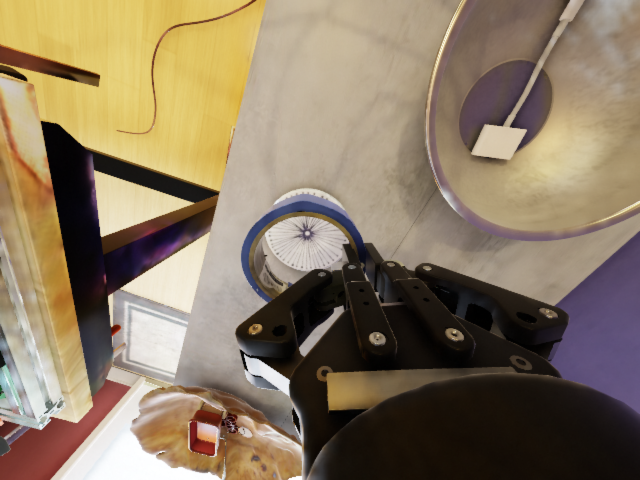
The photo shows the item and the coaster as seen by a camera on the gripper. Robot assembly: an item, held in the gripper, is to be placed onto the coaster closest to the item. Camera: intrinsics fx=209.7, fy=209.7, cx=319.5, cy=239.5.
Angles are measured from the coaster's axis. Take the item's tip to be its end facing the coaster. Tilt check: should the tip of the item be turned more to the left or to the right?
right

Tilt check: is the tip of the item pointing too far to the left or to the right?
left

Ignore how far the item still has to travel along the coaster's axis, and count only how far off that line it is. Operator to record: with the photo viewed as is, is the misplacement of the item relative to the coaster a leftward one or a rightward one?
Rightward

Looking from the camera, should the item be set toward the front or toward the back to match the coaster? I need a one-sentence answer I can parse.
It should be set toward the back.
